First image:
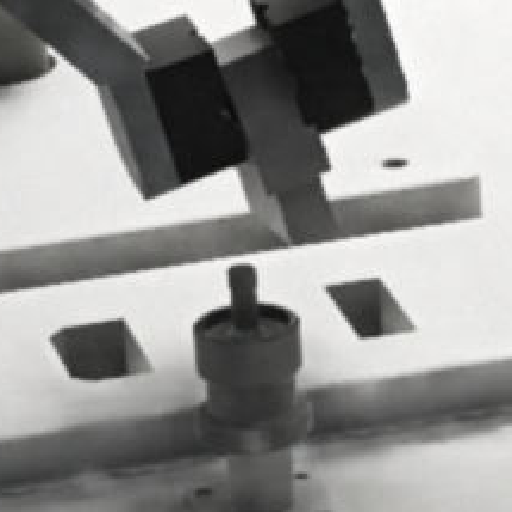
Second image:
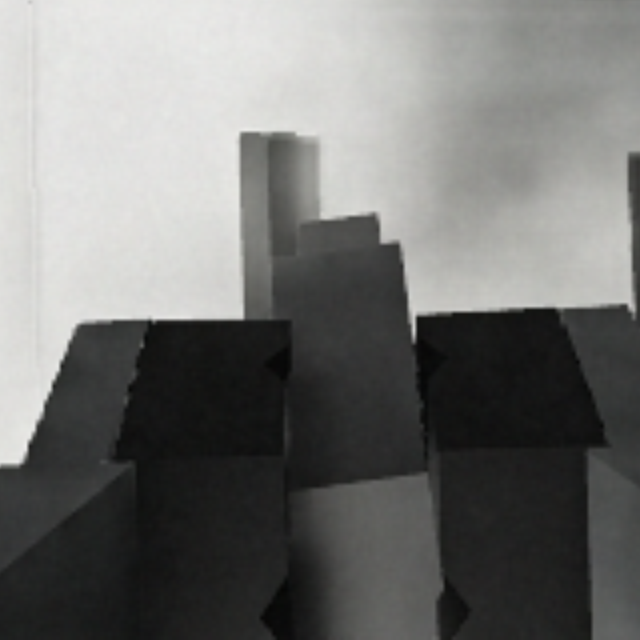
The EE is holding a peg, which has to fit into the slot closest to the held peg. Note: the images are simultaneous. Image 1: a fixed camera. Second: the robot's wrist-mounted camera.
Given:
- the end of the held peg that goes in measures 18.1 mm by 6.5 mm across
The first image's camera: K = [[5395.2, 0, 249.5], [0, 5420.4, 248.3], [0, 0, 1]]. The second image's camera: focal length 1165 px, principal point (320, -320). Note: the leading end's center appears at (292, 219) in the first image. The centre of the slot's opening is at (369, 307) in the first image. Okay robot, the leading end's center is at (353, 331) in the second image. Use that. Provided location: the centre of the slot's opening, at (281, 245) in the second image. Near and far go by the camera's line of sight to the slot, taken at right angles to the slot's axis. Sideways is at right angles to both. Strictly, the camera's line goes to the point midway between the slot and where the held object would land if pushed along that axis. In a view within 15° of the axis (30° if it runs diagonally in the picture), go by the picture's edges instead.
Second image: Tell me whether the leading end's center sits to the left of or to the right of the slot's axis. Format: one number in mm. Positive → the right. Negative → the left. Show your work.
Leading end at (353, 331), slot at (281, 245)
Gap along the axis ≈ 14.1 mm
Pushed straight in, it lands at (382, 254)
Its miss has a component of 94.7 px to the right
Scale that way ≈ 11.09 px/mm
Offset = 94.7 / 11.09 = 8.5 mm
Answer: 8.5
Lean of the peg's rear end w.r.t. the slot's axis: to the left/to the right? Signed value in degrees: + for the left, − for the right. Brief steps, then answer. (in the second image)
Leading end at (353, 331)
20 mm back along its center line: (360, 500)
If it were straight, that would be at (293, 490)
The difference has a component of 66.4 px to the right
At about 16.66 px/mm, that's 66.4 / 16.66 = 4.0 mm
Its rear end leans asin(4.0 / 20) = 12° that way, so its leading end points to the left
Answer: -12
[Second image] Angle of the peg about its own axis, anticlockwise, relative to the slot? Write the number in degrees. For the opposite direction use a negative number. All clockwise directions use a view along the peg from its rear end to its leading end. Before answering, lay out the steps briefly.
Across its leading end, its midline runs from (313, 337) to (393, 326)
Matched to the slot, that would run from (312, 333) to (393, 330)
So it's rolled about 6° anticlockwise
Answer: 6
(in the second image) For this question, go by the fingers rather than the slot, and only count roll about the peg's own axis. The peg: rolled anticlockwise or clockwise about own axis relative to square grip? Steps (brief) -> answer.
Across its leading end, its midline runs from (313, 337) to (393, 326)
Square in the fingers, that would run from (312, 332) to (393, 330)
So it's rolled about 6° anticlockwise
Answer: Anticlockwise
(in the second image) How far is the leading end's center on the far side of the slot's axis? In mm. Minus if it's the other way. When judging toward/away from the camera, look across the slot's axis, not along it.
-4.2
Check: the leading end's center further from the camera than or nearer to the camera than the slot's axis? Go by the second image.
Nearer
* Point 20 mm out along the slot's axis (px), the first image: (359, 167)
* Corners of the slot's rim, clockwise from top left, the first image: (322, 285), (379, 276), (417, 329), (360, 339)
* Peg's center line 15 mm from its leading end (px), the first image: (260, 118)
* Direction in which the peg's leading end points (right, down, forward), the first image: [0.29, 0.88, 0.37]
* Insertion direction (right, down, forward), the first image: [0.08, 0.93, 0.36]
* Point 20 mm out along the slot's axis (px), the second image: (216, 357)
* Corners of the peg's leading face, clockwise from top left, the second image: (297, 223), (377, 212), (408, 440), (328, 451)
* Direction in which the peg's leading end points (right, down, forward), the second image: [0.00, 0.03, 1.00]
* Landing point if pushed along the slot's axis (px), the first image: (300, 317)
